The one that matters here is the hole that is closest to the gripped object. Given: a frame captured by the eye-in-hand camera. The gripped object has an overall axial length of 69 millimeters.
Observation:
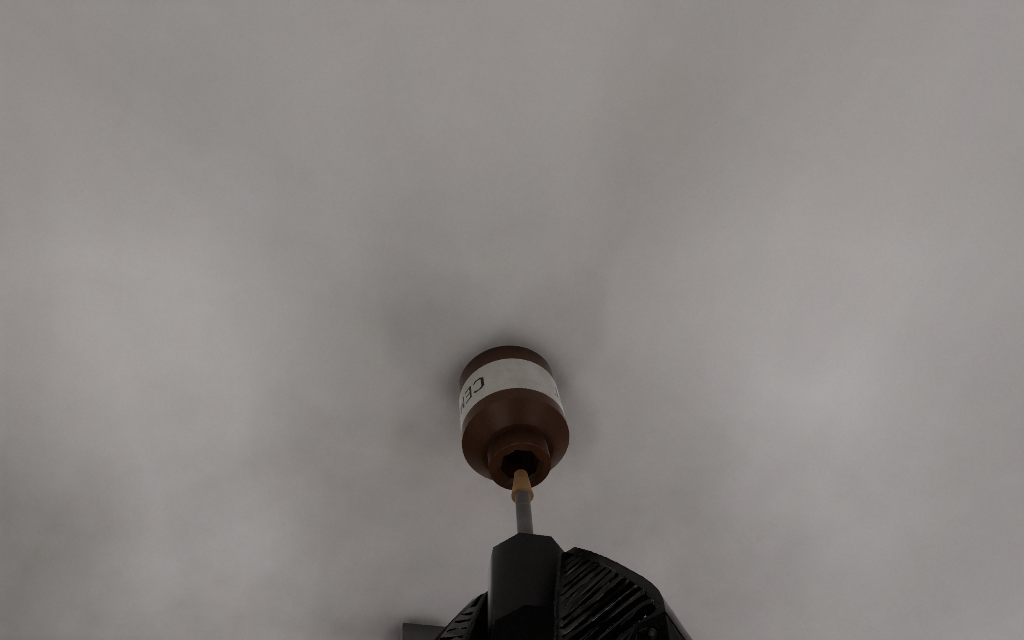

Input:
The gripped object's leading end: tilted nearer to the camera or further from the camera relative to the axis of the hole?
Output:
further
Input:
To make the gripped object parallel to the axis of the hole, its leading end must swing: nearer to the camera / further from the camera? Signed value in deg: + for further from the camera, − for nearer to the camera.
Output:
-6
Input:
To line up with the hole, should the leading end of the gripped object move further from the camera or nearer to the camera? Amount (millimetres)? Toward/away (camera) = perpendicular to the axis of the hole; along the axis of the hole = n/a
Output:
0 mm
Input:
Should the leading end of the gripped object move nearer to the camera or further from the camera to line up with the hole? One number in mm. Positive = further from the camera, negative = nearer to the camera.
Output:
0
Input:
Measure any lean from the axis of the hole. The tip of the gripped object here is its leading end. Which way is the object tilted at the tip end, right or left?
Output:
Right
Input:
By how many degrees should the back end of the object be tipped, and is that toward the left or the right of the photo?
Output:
3°, toward the right.
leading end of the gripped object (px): (520, 471)
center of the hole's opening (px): (520, 467)
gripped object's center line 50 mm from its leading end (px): (529, 580)
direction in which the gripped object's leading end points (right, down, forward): [-0.04, -0.40, 0.91]
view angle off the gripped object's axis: 37 degrees
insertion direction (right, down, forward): [-0.10, -0.49, 0.87]
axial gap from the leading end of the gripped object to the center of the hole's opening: 3 mm
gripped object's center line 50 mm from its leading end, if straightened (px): (540, 592)
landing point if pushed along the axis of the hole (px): (519, 466)
